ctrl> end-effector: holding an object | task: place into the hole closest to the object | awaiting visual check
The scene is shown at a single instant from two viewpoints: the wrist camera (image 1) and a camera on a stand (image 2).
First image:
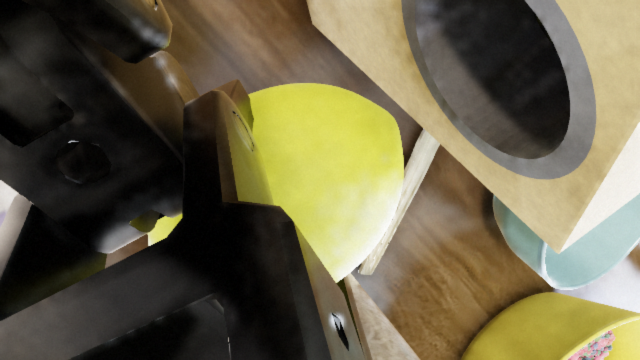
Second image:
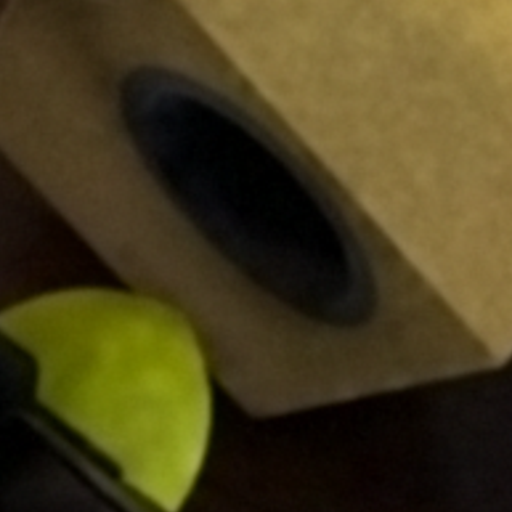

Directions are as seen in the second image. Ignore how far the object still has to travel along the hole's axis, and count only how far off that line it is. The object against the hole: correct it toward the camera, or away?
toward the camera

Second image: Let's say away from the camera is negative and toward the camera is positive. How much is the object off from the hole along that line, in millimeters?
-5.6 mm

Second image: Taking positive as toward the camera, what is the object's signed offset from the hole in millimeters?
-5.6 mm

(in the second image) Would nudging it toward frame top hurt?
No

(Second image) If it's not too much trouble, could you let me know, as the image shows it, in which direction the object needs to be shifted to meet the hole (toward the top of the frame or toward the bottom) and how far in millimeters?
Toward the top of the frame, 6.2 mm

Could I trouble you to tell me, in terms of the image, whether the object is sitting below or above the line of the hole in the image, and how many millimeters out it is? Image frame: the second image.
Below, 6.2 mm
